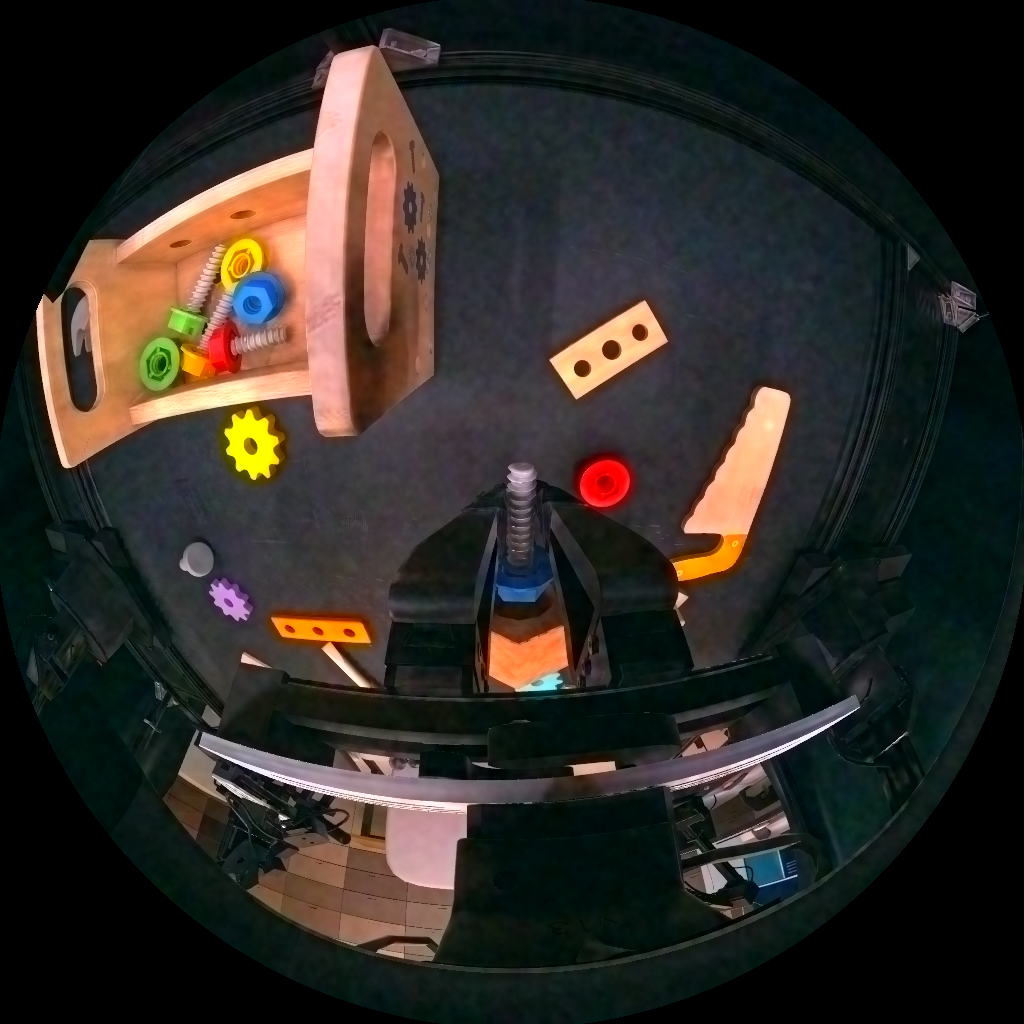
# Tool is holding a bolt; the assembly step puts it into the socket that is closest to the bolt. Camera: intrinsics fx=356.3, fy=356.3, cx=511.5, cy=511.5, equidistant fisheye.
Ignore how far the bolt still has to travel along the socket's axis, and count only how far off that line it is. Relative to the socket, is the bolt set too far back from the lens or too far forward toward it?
Too far forward toward the lens, 3.0 mm.
